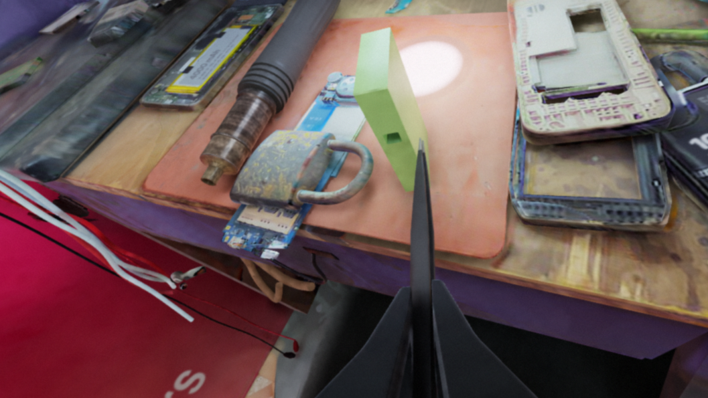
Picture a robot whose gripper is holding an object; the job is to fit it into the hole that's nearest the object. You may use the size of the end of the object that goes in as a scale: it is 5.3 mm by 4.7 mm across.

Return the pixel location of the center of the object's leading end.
(421, 139)

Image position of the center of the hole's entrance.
(392, 138)

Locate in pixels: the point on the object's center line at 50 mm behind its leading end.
(422, 249)

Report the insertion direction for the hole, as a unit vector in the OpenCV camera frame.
[-0.04, -0.79, 0.61]

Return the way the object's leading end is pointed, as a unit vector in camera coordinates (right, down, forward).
[-0.01, -0.81, 0.59]

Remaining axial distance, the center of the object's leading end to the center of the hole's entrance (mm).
2.5 mm

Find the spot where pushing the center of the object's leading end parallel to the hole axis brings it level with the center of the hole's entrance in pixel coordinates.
(421, 135)

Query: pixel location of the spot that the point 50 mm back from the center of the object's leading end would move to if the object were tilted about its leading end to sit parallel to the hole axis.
(425, 248)

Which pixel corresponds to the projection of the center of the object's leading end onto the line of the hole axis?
(392, 142)

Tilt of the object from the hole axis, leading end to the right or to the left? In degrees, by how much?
Right, 1°

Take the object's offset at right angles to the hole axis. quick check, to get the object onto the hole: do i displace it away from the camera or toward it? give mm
away from the camera, 2.2 mm

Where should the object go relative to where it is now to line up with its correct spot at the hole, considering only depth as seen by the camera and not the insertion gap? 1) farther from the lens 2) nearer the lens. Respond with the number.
1

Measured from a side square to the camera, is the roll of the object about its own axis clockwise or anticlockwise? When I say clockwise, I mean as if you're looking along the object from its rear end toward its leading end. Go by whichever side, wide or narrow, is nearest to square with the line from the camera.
Anticlockwise

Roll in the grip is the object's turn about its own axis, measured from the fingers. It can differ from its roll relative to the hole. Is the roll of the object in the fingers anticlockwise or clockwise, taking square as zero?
Anticlockwise

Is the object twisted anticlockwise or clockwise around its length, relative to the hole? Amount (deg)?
Can't tell exactly from this view: somewhere between 12° anticlockwise and 42° anticlockwise. I'd look again from closer, or from another side.

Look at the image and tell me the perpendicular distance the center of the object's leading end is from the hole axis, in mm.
12.9 mm
